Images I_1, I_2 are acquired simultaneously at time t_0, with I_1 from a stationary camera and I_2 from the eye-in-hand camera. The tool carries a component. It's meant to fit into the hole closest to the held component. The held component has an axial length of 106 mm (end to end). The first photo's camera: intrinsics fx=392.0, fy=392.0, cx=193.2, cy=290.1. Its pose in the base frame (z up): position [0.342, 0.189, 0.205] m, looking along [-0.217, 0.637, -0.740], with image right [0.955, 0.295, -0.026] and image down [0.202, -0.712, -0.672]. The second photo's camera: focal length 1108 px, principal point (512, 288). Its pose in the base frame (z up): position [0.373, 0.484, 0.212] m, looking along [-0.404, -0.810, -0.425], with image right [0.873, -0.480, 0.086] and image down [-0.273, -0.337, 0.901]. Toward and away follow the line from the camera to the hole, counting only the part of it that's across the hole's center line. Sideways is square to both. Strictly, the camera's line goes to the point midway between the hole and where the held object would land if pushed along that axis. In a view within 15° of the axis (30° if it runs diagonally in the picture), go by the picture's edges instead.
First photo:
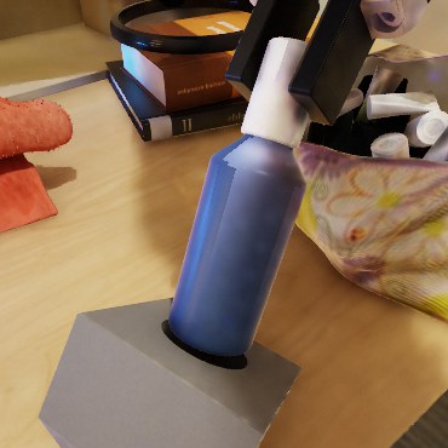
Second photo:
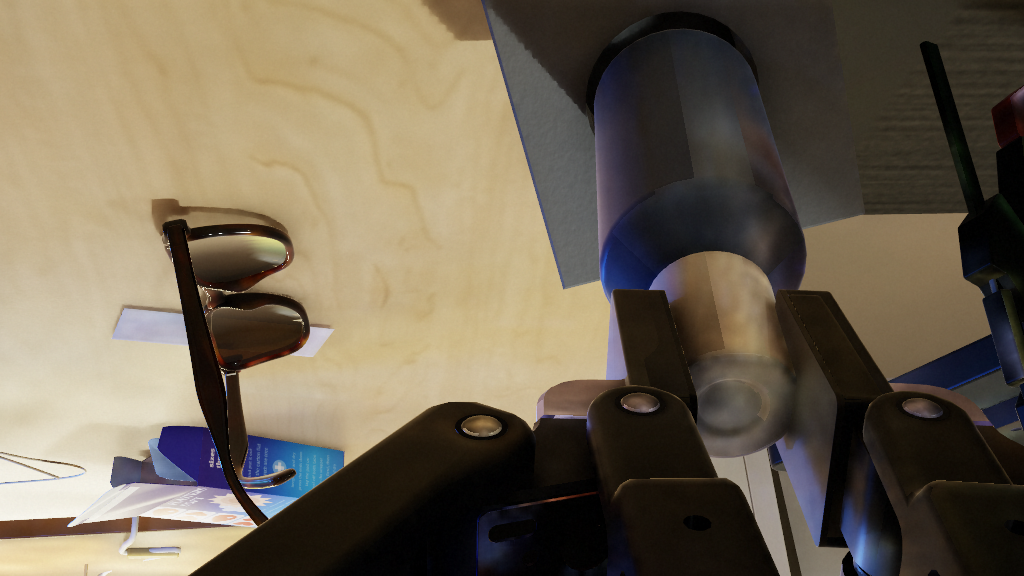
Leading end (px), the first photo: (208, 334)
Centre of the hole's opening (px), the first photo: (204, 342)
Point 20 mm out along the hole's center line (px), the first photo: (225, 299)
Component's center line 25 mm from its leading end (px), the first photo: (226, 279)
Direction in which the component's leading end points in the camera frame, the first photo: [-0.27, 0.90, 0.35]
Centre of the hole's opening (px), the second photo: (672, 97)
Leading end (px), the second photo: (674, 100)
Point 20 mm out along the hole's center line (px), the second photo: (684, 121)
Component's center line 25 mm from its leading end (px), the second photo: (685, 152)
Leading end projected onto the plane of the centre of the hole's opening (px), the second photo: (672, 95)
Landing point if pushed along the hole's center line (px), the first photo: (205, 342)

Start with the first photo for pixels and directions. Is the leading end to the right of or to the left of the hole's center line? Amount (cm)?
0.0 cm

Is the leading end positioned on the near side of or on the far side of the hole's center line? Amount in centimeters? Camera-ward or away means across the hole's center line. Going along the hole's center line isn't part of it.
0.0 cm

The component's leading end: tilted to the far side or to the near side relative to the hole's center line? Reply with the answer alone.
Far side

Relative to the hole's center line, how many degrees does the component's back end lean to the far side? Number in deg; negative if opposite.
-8

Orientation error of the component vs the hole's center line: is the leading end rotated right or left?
Right

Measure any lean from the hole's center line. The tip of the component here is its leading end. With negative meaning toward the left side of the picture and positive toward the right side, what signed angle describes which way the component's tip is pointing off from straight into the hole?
+6°
